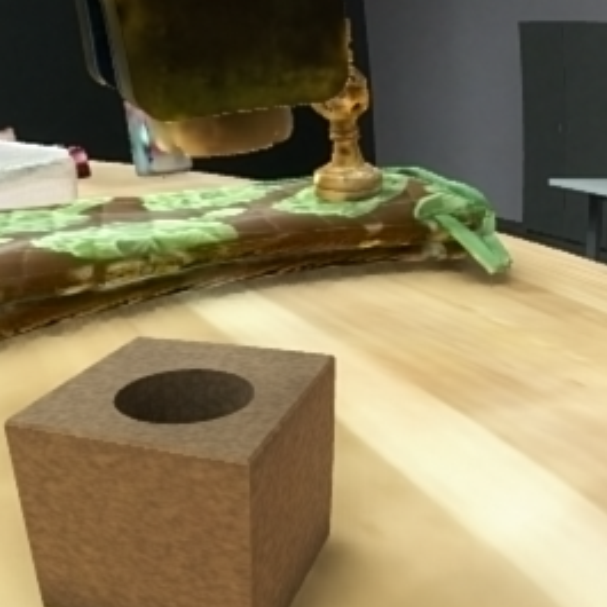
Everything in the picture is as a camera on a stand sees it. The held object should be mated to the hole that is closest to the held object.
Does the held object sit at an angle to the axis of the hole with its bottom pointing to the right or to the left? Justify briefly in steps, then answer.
Bottom at (224, 143)
10 mm back along its center line: (211, 58)
If it were straight, that would be at (215, 57)
The difference has a component of 4.8 px to the left
At about 9.23 px/mm, that's 4.8 / 9.23 = 0.5 mm
Its back end leans asin(0.5 / 10) = 3° that way, so its bottom points to the right
So: right
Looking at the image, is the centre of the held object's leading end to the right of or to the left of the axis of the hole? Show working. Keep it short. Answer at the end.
Bottom at (224, 143), hole at (183, 394)
Gap along the axis ≈ 28.5 mm
Pushed straight in, it lands at (241, 377)
Its miss has a component of 58.7 px to the right
Scale that way ≈ 8.24 px/mm
Offset = 58.7 / 8.24 = 7.1 mm
So: right
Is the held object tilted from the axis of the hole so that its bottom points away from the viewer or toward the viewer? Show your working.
If it were straight, the held object would be seen about 88° from end-on
It's seen about 75° from end-on
Its back end leans 88 - 75 = 13° toward the viewer, so its bottom points away from the viewer
So: away
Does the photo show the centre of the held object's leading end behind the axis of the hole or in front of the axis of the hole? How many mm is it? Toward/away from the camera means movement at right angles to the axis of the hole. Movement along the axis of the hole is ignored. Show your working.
Bottom at (224, 143), hole at (183, 394)
Gap along the axis ≈ 28.5 mm
Pushed straight in, it lands at (241, 377)
Its miss has a component of 13.6 px away from the viewer
Scale that way ≈ 3.07 px/mm
Offset = 13.6 / 3.07 = 4.4 mm
So: 4.4 mm behind
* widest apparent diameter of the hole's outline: 142 px
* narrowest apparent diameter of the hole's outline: 54 px
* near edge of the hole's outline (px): (182, 424)
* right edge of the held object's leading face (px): (292, 136)
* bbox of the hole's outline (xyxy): [113, 369, 254, 424]
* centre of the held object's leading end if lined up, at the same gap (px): (159, 149)
